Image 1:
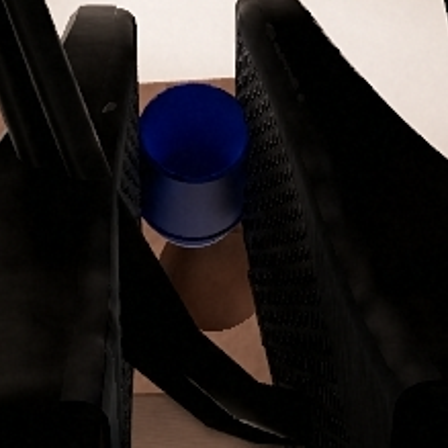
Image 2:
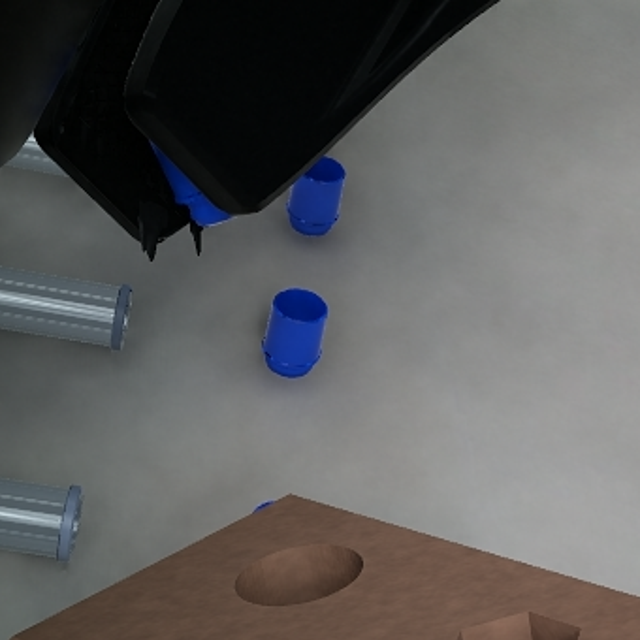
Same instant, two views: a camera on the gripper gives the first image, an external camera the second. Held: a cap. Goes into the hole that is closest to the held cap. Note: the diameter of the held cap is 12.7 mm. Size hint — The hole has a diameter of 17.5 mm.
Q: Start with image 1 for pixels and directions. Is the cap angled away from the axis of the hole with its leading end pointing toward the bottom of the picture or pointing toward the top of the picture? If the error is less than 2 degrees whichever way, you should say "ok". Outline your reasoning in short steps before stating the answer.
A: Leading end at [192, 206]
10 mm back along its center line: [193, 161]
If it were straight, that would be at [174, 176]
The difference has a component of 15.0 px toward the top of the picture
At about 9.23 px/mm, that's 15.0 / 9.23 = 1.6 mm
Its tail end leans asin(1.6 / 10) = 9° that way, so its leading end points toward the bottom of the picture
Answer: Down
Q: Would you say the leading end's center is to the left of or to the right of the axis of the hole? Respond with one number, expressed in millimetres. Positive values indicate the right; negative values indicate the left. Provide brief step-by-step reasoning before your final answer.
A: Leading end at [192, 206], hole at [214, 271]
Gap along the axis ≈ 48.8 mm
Pushed straight in, it lands at [256, 308]
Its miss has a component of 41.4 px to the right
Scale that way ≈ 6.7 px/mm
Offset = 41.4 / 6.7 = 6.2 mm
Answer: 6.2
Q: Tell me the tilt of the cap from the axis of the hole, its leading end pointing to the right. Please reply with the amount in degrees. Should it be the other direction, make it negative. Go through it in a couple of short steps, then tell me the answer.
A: Leading end at [192, 206]
10 mm back along its center line: [193, 161]
If it were straight, that would be at [174, 176]
The difference has a component of 19.2 px to the right
At about 9.47 px/mm, that's 19.2 / 9.47 = 2.0 mm
Its tail end leans asin(2.0 / 10) = 12° that way, so its leading end points to the left
Answer: -12
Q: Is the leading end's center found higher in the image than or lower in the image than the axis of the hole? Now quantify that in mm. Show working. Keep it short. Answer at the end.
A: Leading end at [192, 206], hole at [214, 271]
Gap along the axis ≈ 48.8 mm
Pushed straight in, it lands at [256, 308]
Its miss has a component of 39.8 px toward the bottom of the picture
Scale that way ≈ 6.83 px/mm
Offset = 39.8 / 6.83 = 5.8 mm
Answer: Lower, 5.8 mm
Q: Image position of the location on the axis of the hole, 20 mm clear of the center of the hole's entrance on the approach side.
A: [188, 232]
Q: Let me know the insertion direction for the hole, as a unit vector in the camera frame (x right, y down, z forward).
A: [0.19, 0.49, 0.85]
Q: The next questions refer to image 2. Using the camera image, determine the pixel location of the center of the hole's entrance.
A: [299, 574]
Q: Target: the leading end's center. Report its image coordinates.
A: [235, 211]
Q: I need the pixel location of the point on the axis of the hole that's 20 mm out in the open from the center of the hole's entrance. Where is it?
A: [272, 438]
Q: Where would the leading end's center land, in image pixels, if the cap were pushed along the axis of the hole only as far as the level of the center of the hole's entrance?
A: [300, 547]
